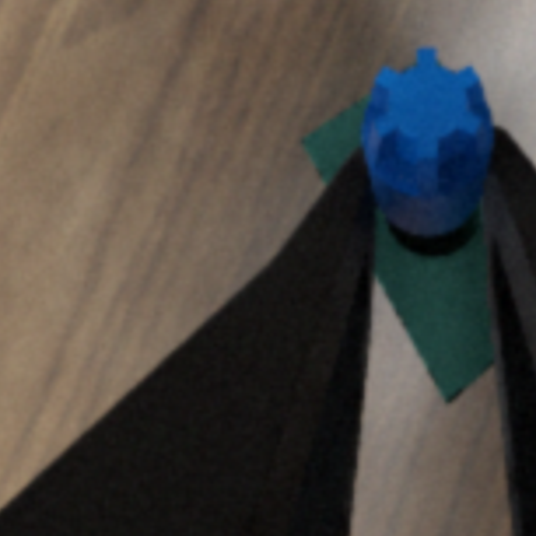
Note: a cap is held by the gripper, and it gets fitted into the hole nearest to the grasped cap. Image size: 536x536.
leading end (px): [428, 175]
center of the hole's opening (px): [433, 198]
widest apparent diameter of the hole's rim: 113 px
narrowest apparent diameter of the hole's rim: 102 px
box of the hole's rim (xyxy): [382, 144, 484, 257]
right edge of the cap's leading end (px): [484, 175]
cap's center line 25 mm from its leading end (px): [427, 111]
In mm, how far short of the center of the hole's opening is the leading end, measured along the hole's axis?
Can't tell exactly from nearly end-on: probably 20 to 36 mm. A side view would settle it.
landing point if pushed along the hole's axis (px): [430, 201]
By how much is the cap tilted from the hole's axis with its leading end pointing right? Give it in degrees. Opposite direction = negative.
0
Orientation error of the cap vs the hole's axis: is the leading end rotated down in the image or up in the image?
down
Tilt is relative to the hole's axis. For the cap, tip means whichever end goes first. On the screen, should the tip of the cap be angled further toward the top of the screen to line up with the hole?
Yes
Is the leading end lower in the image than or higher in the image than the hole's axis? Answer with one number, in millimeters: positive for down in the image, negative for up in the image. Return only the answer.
1
